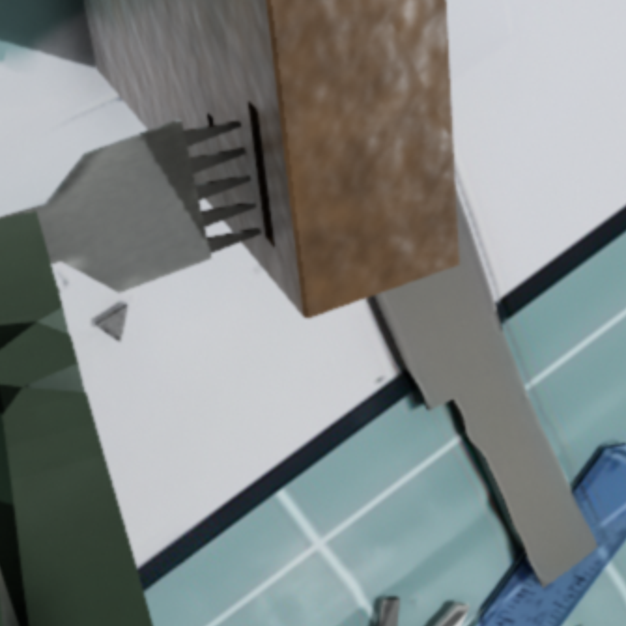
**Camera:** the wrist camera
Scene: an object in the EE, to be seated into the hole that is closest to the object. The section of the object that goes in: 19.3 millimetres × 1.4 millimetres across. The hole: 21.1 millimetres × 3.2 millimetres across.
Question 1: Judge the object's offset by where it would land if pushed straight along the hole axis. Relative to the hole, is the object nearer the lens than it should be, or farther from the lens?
Farther

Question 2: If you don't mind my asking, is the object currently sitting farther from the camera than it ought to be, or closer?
farther

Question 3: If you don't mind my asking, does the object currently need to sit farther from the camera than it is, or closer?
closer
